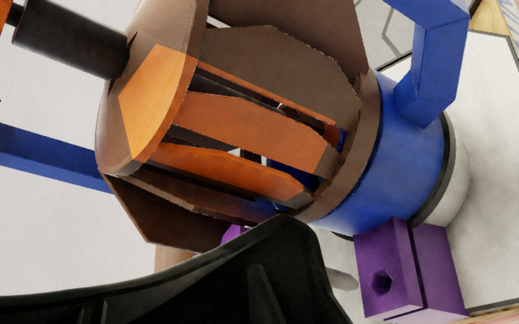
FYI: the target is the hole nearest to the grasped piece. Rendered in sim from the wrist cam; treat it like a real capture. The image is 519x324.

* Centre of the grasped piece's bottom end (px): x=356, y=285
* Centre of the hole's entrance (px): x=381, y=282
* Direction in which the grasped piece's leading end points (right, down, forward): [0.85, 0.33, 0.40]
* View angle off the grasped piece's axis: 52°
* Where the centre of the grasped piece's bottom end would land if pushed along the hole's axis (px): x=378, y=290
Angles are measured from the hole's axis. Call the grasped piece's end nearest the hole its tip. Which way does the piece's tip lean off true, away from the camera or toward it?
Toward
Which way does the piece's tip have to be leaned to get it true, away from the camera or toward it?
Away
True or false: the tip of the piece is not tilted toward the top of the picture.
True
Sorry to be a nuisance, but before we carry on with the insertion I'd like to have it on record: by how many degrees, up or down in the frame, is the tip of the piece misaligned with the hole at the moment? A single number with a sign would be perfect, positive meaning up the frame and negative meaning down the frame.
-4°
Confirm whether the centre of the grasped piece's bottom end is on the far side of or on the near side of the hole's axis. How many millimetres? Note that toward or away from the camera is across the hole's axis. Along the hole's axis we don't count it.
Far side, 0.6 mm
